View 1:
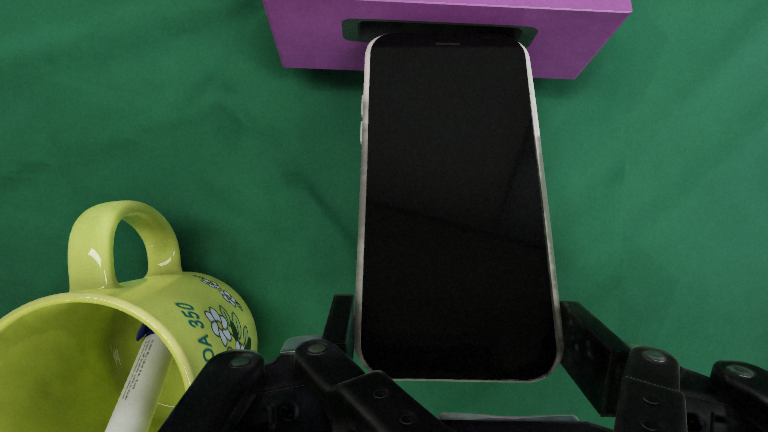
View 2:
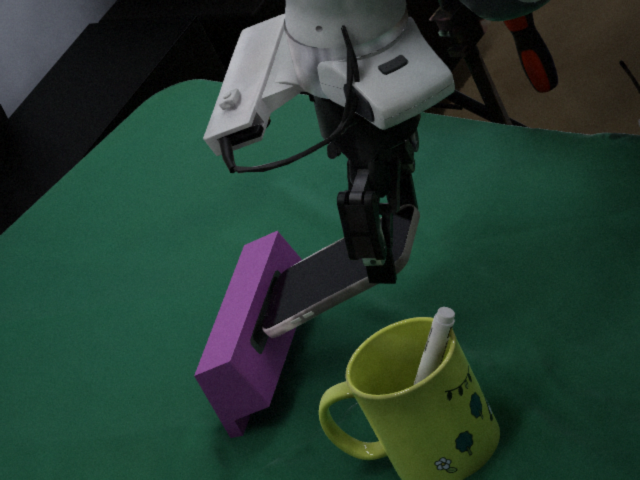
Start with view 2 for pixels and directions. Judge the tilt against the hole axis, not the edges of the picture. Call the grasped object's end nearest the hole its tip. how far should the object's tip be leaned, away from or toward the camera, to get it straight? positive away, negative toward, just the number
-3°
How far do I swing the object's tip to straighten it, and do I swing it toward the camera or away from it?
3°, toward the camera
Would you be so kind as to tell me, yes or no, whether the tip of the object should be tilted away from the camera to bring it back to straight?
No
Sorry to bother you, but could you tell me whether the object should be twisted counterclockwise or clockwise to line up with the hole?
Clockwise
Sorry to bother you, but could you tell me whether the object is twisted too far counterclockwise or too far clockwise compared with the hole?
Counterclockwise
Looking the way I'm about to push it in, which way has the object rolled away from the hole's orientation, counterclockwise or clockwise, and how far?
Counterclockwise, 2°.
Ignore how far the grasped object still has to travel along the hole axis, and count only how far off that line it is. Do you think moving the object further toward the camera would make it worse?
No
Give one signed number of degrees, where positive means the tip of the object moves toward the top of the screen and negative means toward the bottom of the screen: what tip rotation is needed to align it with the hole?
4
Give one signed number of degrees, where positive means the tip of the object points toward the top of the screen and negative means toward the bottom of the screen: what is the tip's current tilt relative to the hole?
-4
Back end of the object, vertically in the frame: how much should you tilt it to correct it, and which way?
4°, down
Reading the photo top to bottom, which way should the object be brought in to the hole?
Toward the bottom
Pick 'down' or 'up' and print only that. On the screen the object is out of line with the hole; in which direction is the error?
up
